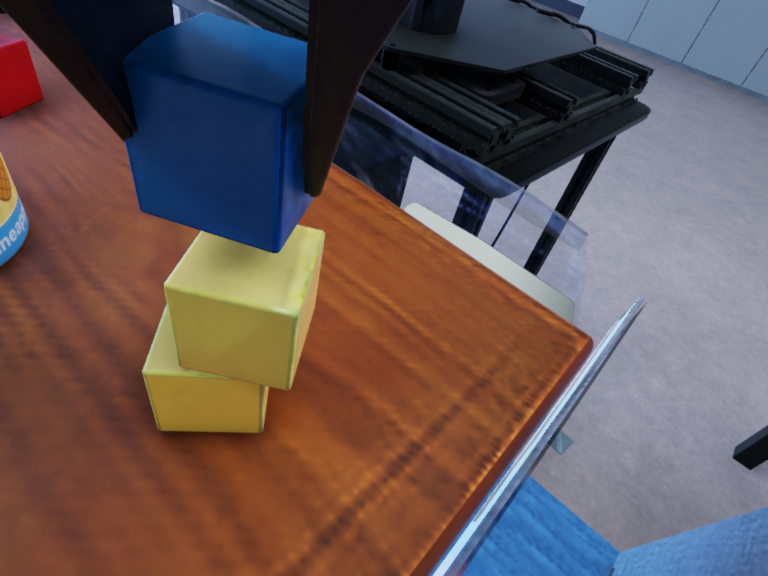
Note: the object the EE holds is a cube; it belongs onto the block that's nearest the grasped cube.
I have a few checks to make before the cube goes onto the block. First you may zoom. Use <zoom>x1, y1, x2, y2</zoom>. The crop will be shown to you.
<zoom>20, 40, 400, 420</zoom>
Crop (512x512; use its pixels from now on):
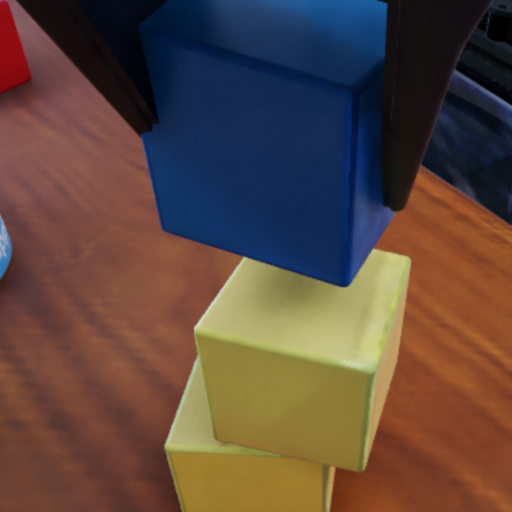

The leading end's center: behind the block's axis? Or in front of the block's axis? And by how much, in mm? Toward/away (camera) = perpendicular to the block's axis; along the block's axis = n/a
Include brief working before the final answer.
Leading end at [299, 209], block at [313, 289]
Gap along the axis ≈ 14.0 mm
Pushed straight on, it lands at [300, 277]
Its miss has a component of 12.4 px away from the viewer
Scale that way ≈ 3.76 px/mm
Offset = 12.4 / 3.76 = 3.3 mm
Final answer: 3.3 mm behind

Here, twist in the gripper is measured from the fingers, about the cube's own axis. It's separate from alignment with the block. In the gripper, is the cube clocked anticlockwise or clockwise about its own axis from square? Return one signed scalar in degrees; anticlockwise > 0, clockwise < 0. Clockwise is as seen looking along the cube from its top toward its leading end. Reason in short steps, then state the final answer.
Across its leading end, its midline runs from [215, 183] to [384, 235]
Square in the fingers, that would run from [206, 193] to [389, 225]
So it's rolled about 12° clockwise
Final answer: -12

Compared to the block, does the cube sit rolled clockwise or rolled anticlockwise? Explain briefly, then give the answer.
Across its leading end, its midline runs from [215, 183] to [384, 235]
Matched to the block, that would run from [209, 189] to [388, 228]
So it's rolled about 8° clockwise
Final answer: Clockwise

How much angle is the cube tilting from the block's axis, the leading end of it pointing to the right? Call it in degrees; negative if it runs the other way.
0

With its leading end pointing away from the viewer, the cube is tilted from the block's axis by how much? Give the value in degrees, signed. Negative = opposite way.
1

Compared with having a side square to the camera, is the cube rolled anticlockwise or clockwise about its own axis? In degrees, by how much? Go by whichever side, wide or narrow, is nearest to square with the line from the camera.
27° clockwise

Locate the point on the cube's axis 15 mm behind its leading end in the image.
[297, 121]

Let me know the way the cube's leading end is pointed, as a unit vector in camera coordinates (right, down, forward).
[-0.19, 0.70, 0.69]

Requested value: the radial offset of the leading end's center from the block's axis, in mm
3.9
